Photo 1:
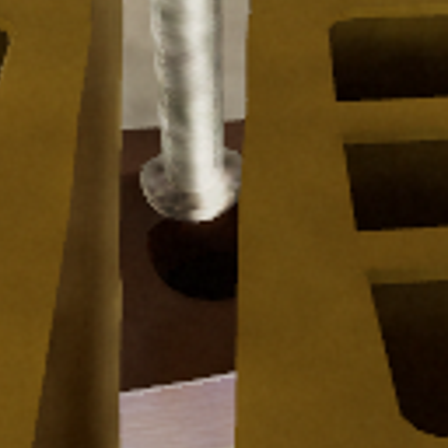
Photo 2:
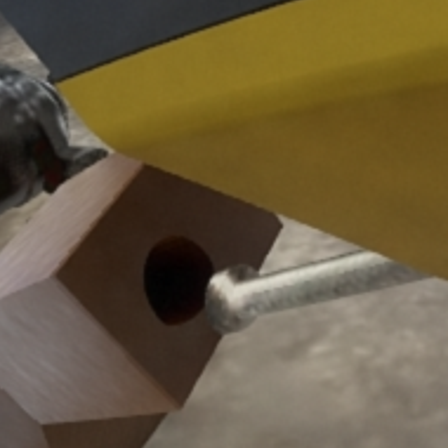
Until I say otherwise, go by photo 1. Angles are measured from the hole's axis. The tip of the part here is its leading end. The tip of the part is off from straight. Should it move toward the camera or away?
away

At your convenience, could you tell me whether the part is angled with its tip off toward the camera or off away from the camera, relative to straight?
Toward

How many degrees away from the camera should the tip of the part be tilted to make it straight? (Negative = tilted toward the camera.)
2°

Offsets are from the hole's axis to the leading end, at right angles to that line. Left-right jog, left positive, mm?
-1.4 mm

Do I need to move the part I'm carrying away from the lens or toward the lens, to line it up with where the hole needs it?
I need to move it toward the lens.
